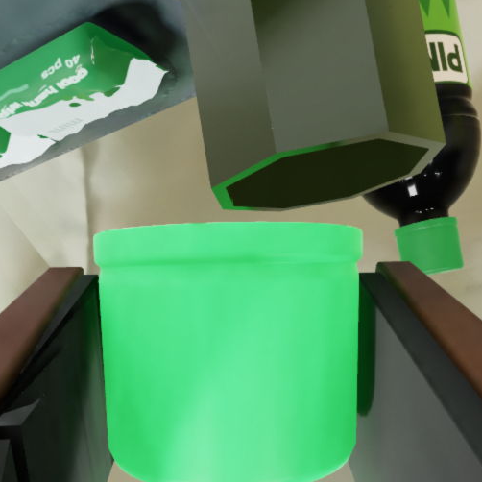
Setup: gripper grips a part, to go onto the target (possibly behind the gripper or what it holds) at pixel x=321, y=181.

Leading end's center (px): [227, 234]
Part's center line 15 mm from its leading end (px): [230, 362]
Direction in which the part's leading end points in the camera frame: [-0.02, -1.00, -0.05]
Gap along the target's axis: 3.3 mm
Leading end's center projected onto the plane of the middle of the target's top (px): [223, 206]
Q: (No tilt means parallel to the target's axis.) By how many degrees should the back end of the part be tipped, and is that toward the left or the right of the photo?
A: 9°, toward the right.
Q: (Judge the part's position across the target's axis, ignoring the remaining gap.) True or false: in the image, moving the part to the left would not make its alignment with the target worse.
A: False
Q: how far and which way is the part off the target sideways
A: 11.3 mm left
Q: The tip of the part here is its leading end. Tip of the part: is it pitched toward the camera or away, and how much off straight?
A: Toward, 6°
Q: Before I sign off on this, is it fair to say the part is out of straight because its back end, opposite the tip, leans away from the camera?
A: Yes
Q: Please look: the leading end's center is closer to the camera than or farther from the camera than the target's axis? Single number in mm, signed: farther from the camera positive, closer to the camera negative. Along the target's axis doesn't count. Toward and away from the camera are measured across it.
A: 2.9
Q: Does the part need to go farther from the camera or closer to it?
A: Closer to the camera, by 2.9 mm.
